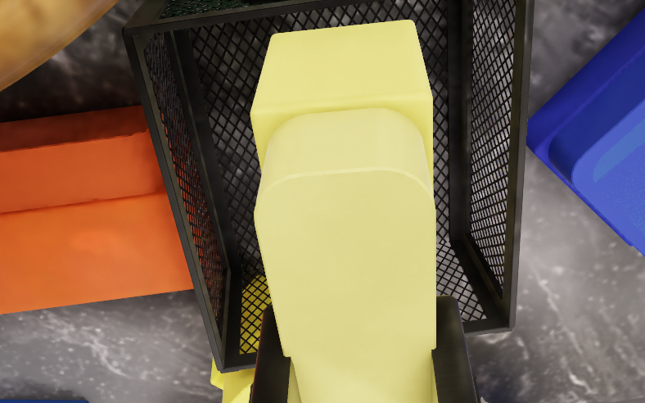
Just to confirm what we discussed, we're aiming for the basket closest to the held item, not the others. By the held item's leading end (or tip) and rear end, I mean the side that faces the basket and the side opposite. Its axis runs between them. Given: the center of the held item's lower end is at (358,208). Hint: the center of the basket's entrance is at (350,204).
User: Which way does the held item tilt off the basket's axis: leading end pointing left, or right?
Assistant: Right

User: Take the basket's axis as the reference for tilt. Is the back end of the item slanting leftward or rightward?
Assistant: It slants leftward.

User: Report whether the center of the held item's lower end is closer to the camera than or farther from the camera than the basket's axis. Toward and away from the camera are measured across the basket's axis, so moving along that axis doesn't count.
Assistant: Closer

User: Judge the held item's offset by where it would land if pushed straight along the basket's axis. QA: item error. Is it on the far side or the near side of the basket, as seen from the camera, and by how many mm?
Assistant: Near side, 4.7 mm

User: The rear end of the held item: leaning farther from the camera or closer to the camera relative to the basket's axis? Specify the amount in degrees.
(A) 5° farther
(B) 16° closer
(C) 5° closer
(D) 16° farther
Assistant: A

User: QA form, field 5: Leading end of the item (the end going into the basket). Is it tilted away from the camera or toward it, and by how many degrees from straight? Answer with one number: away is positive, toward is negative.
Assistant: -5°

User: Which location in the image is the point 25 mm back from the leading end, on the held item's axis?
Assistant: (360,268)

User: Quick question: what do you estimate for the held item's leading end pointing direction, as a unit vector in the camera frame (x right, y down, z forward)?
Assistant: [0.03, -0.63, 0.78]

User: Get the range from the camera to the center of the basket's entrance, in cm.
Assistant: 17.9 cm

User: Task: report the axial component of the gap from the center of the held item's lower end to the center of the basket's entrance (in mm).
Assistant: 11.9

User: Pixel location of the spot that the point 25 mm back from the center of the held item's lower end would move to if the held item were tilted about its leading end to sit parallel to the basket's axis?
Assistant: (372,258)

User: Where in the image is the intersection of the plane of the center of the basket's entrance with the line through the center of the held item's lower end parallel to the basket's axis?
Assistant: (353,188)

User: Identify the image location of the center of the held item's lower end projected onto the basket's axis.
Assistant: (356,225)
